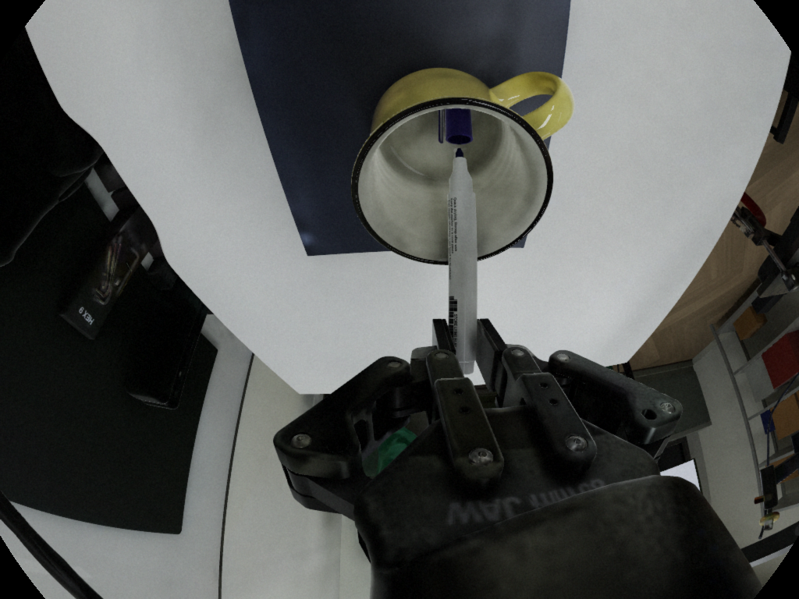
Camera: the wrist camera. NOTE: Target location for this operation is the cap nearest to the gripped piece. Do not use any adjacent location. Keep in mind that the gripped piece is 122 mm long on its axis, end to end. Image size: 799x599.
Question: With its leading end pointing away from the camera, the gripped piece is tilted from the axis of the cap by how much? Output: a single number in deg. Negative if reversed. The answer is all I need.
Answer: 6
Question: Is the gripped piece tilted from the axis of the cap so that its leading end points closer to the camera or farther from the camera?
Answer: Farther
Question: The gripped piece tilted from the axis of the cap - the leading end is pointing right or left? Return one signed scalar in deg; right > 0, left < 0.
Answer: -1
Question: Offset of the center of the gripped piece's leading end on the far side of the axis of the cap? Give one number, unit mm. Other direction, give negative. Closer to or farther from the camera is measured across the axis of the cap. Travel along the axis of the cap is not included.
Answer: -2
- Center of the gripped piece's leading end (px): (459, 148)
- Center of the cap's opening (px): (459, 139)
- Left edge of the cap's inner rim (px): (447, 139)
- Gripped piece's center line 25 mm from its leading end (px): (461, 188)
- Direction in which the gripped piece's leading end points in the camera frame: [0.01, -1.00, 0.02]
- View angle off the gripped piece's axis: 62 degrees
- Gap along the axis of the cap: 6 mm
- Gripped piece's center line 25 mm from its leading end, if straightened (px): (460, 190)
